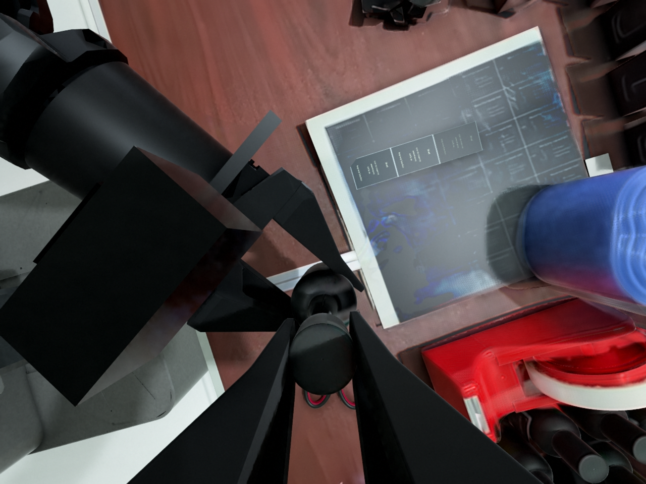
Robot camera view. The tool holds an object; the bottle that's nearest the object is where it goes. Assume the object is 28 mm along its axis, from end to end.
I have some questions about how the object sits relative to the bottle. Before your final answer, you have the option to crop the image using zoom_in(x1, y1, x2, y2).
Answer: zoom_in(270, 310, 370, 410)
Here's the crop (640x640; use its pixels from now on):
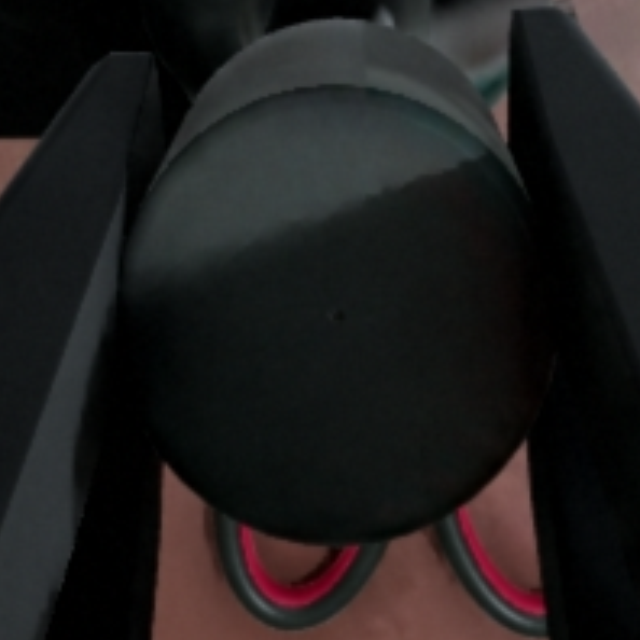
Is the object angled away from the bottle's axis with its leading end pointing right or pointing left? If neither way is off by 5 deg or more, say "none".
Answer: none
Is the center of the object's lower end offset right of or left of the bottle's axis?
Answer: Right
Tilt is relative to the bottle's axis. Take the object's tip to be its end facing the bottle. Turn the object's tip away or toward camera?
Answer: toward
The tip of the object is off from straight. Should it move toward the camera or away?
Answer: toward
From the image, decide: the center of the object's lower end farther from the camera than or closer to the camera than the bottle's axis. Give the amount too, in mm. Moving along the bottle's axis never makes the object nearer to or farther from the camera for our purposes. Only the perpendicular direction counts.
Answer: Farther, 4 mm
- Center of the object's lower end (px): (340, 192)
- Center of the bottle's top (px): (326, 65)
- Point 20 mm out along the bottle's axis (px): (307, 169)
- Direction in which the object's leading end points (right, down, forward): [0.01, 0.12, 0.99]
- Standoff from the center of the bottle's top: 11 mm
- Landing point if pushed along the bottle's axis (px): (347, 136)
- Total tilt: 9 deg
